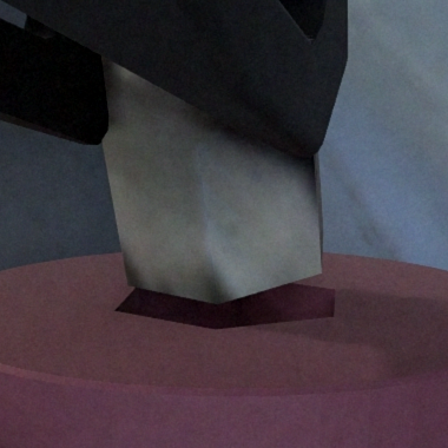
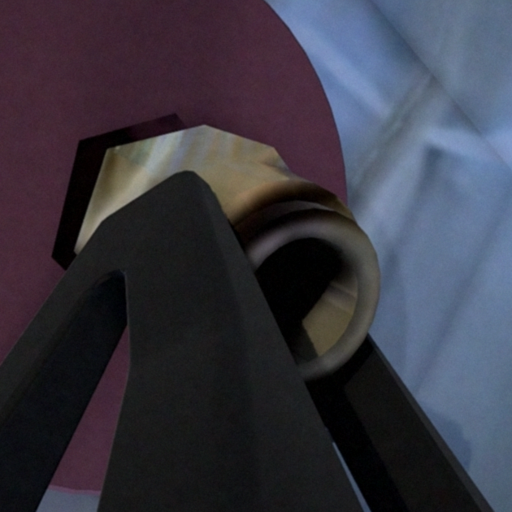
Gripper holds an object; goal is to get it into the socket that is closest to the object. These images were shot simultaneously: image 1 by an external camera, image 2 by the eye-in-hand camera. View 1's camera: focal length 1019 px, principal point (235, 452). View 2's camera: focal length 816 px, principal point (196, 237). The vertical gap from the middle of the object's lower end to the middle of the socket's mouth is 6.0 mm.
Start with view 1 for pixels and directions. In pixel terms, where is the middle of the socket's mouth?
(230, 299)
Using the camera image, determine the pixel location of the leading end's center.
(228, 256)
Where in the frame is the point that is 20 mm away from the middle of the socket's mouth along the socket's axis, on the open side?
(230, 151)
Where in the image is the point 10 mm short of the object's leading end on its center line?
(220, 186)
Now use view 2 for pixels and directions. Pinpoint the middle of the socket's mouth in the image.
(150, 220)
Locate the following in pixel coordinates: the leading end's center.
(170, 222)
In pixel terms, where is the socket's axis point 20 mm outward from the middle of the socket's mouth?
(229, 228)
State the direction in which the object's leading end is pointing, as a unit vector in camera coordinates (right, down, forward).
[-0.43, -0.26, 0.87]
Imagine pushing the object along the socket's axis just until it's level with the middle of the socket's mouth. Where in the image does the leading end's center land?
(149, 220)
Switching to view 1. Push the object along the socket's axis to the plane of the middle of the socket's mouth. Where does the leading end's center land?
(228, 299)
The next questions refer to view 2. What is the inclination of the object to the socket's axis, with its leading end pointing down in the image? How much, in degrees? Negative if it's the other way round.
-12
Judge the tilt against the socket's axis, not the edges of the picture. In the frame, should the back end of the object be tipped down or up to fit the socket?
up
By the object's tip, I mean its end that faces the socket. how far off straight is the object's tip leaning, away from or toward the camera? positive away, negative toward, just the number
+7°
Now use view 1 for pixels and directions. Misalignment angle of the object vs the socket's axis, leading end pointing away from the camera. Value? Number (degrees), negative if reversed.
12
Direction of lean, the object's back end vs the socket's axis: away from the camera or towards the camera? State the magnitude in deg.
12° towards
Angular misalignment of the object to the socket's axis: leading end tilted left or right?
Right
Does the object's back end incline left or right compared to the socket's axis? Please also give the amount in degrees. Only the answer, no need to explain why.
7° left
